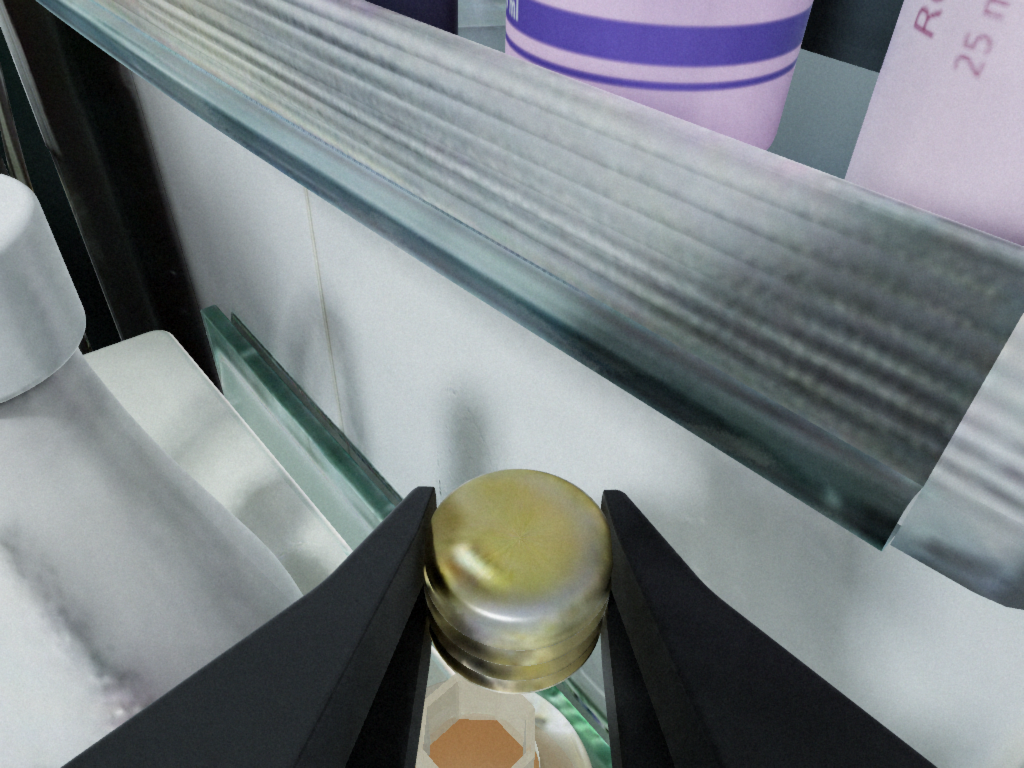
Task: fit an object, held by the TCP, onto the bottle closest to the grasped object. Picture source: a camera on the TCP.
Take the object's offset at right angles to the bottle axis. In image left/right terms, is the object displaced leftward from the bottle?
No
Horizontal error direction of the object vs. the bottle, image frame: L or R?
R
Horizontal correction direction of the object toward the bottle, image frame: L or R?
L
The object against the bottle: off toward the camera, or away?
away
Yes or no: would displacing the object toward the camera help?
Yes
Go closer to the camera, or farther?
Closer.
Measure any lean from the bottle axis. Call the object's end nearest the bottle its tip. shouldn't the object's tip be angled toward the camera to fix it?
yes
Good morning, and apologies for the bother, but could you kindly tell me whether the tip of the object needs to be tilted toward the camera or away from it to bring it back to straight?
Toward
